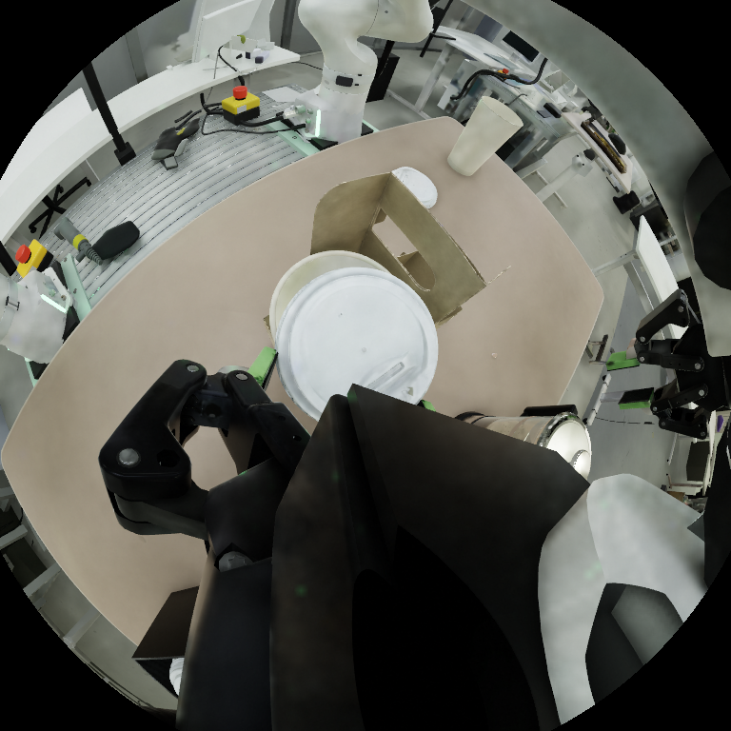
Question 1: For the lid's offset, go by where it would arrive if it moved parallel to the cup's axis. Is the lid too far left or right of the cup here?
right

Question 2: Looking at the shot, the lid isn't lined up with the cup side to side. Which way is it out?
Right

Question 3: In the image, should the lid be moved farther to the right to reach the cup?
No

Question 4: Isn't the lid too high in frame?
No

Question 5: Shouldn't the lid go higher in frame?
Yes

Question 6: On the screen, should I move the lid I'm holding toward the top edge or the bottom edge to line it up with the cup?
top

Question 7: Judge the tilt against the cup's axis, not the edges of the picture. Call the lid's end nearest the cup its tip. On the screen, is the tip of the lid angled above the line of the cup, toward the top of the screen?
Yes
